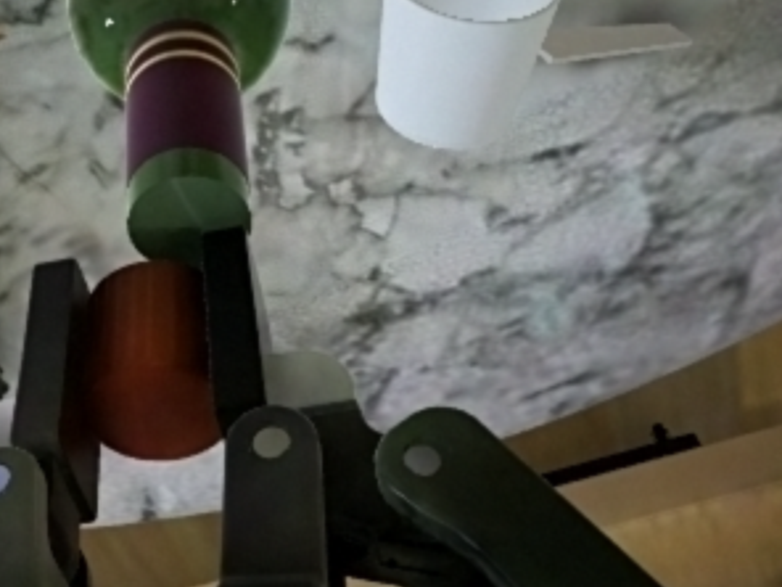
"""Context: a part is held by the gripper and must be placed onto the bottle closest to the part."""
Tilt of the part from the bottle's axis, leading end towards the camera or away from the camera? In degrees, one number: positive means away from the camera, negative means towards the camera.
-1
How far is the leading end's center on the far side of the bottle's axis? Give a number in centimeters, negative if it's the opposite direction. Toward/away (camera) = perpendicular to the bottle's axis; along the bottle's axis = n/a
1.34
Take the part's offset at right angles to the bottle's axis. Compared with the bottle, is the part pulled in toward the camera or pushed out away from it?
Pushed out
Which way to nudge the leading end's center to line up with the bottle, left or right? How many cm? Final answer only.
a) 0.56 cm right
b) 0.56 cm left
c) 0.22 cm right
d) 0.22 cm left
a
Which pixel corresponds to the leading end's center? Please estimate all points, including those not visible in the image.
(158, 311)
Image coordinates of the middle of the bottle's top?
(189, 225)
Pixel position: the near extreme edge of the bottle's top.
(188, 175)
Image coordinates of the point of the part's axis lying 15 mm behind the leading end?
(159, 381)
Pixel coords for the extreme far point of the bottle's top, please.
(190, 272)
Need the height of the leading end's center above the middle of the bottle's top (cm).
0.60
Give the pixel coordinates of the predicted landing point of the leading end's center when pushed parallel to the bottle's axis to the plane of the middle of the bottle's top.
(158, 286)
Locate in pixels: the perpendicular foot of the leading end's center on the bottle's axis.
(190, 250)
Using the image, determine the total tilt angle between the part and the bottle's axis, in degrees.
1
